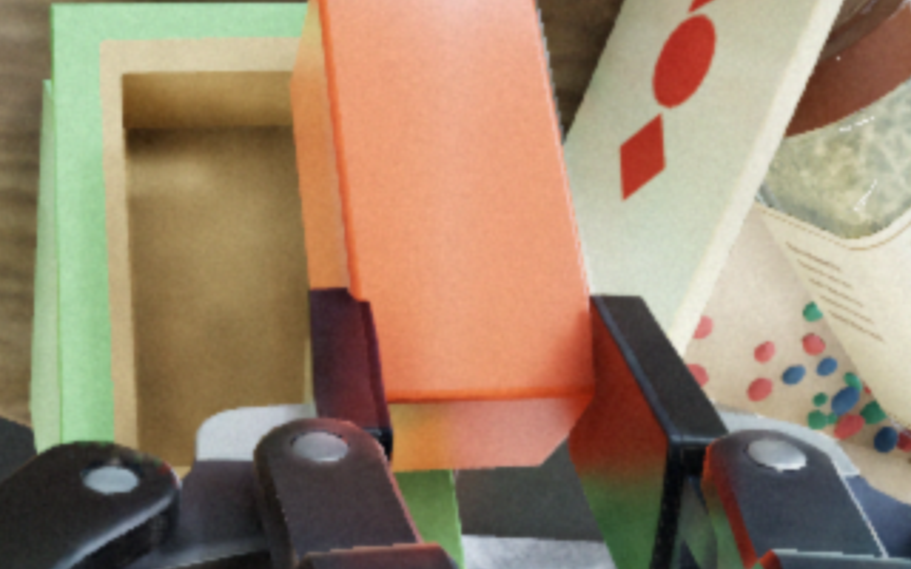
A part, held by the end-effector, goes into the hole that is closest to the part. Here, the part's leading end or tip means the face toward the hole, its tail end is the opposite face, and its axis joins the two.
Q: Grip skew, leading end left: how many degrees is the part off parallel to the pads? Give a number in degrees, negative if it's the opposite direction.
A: 6
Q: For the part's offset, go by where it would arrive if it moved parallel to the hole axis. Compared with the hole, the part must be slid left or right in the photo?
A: Left
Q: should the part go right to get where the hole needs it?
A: no
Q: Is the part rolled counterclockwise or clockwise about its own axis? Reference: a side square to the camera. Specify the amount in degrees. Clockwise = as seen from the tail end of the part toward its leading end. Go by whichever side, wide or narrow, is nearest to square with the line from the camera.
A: counterclockwise, 32°
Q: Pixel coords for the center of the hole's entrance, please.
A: (238, 254)
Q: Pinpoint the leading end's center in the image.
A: (408, 265)
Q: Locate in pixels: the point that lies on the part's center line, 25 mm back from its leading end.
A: (452, 183)
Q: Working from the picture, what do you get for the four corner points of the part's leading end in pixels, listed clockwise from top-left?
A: (287, 84), (478, 84), (542, 466), (327, 476)
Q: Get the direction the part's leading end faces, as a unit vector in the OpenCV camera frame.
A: [-0.14, 0.44, 0.89]
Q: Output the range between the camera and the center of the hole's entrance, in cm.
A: 19.9 cm
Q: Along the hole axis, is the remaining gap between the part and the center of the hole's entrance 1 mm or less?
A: yes
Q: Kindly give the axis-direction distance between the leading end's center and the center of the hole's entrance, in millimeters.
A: 0.8 mm
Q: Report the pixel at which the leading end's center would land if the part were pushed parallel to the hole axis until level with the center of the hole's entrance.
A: (407, 267)
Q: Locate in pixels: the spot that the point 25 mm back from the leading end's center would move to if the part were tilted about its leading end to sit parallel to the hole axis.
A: (447, 182)
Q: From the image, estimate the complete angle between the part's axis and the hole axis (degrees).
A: 2°
